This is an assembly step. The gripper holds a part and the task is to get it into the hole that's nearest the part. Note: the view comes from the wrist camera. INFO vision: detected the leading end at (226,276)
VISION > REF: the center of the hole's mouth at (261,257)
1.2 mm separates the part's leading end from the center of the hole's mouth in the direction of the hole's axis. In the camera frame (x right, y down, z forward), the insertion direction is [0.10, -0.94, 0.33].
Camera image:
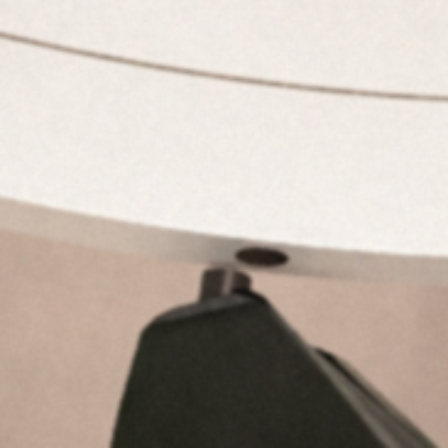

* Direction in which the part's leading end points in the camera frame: [0.13, -0.94, 0.32]
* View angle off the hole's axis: 70°
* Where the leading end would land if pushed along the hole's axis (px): (228,262)
